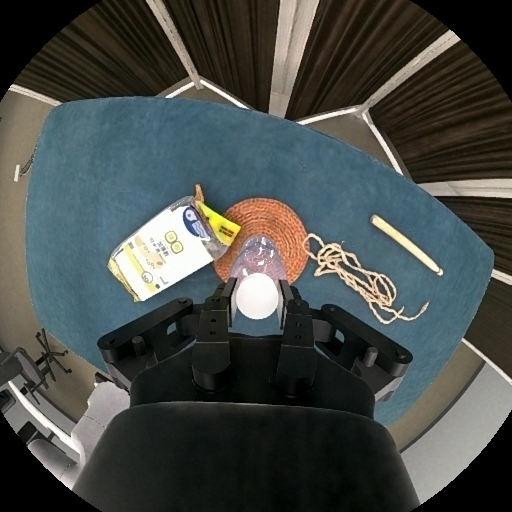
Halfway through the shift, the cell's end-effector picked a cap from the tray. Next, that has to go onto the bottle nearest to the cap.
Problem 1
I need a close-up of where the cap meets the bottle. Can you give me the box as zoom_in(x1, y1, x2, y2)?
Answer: zoom_in(210, 240, 310, 340)
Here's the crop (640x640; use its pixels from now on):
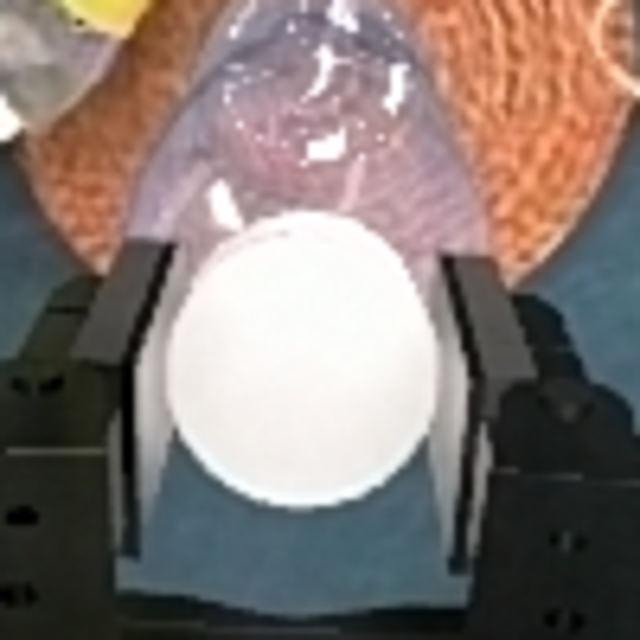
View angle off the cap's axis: 6°
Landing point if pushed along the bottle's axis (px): (305, 326)
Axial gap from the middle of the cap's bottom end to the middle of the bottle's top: 12 mm
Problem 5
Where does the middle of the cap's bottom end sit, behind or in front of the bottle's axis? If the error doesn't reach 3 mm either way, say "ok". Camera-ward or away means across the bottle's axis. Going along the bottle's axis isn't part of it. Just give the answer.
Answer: ok
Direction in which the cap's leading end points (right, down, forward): [0.01, 0.10, 1.00]
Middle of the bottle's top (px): (302, 326)
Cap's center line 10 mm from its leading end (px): (303, 373)
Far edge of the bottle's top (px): (298, 434)
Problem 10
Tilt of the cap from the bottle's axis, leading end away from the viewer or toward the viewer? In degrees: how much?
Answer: Away, 19°
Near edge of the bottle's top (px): (306, 211)
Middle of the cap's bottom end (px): (303, 364)
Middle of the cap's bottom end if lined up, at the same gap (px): (301, 364)
